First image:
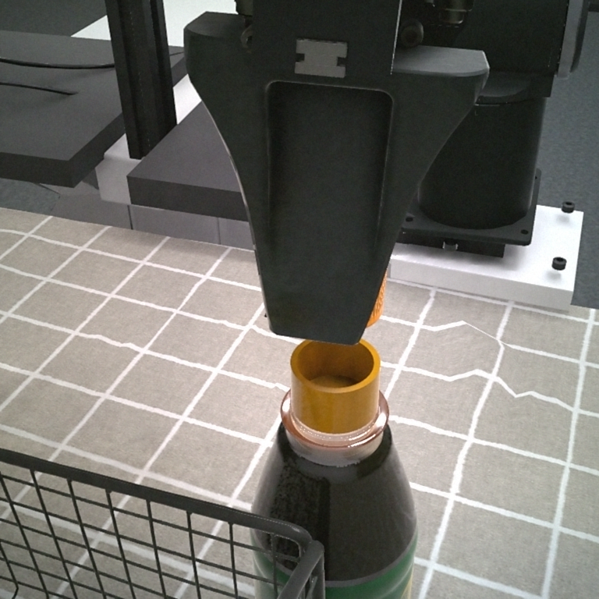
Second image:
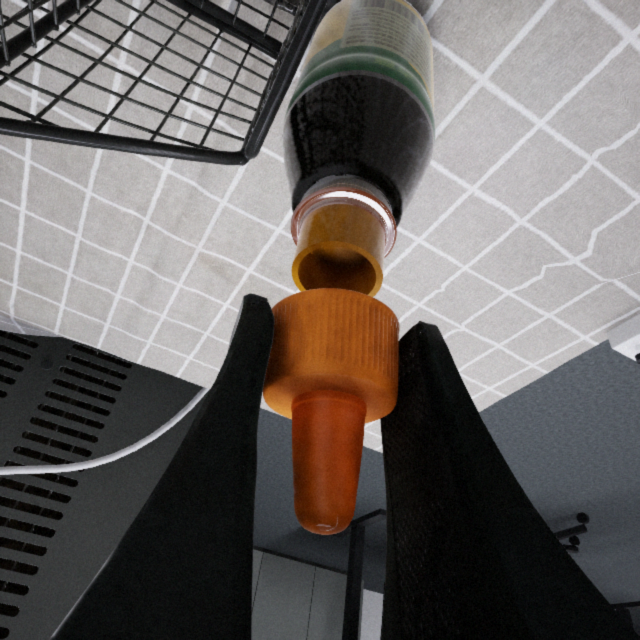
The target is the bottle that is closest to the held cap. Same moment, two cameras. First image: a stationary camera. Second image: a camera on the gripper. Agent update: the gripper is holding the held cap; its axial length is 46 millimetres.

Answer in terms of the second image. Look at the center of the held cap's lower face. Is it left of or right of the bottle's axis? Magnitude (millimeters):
0.9 mm right
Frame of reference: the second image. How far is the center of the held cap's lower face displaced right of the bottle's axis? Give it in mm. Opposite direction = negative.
0.9
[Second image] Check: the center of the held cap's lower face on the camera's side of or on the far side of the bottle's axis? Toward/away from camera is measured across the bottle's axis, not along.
Camera's side
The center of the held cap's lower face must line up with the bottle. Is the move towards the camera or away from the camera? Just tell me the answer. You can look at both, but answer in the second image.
Away
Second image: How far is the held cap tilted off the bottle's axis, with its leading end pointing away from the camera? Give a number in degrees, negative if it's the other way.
-7
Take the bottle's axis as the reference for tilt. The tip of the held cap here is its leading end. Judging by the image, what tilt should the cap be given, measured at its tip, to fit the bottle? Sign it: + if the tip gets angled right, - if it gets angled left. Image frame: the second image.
4°
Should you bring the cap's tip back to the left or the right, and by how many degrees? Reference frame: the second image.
The right, 4°
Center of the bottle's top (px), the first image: [335, 361]
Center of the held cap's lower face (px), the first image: [322, 301]
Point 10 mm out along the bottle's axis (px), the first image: [335, 333]
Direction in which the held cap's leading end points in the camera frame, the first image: [-0.10, 0.84, 0.53]
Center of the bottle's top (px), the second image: [336, 276]
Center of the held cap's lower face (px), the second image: [332, 326]
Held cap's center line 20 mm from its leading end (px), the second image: [328, 404]
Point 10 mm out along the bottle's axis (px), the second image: [332, 303]
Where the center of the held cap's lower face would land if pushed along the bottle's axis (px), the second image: [341, 267]
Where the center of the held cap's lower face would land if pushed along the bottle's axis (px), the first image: [322, 360]
